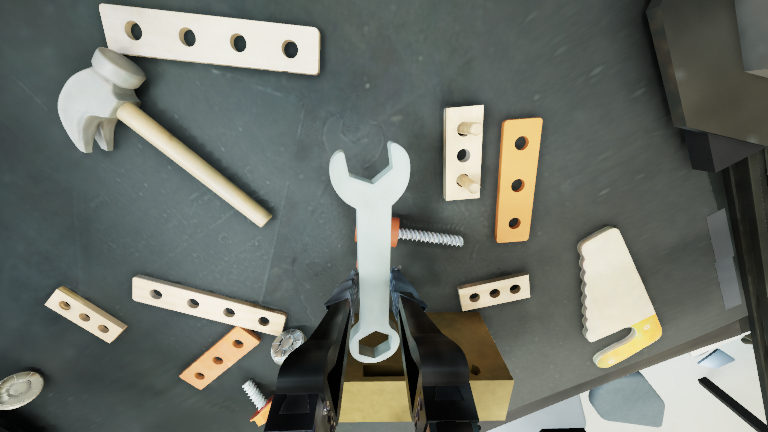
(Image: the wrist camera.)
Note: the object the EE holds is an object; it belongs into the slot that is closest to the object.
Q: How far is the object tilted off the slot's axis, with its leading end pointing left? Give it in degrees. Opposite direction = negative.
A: 0.3

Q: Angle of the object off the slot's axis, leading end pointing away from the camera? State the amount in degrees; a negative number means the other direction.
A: 3.1

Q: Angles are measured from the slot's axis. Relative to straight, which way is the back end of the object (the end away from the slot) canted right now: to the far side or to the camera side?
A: Camera side

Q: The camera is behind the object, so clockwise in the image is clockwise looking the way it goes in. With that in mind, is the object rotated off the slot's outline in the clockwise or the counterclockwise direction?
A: It's rotated off in the counterclockwise direction.

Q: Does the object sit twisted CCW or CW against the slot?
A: It sits twisted 10.2° CCW.

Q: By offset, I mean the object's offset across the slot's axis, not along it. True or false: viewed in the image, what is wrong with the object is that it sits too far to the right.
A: False

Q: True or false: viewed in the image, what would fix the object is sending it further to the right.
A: True

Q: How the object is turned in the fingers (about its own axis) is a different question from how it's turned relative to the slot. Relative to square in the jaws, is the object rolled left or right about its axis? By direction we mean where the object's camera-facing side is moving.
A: right

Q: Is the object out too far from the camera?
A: No
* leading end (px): (374, 357)
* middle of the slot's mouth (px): (385, 370)
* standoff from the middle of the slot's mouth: 20.7 mm
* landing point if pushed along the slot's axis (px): (374, 376)
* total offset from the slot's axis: 10.4 mm
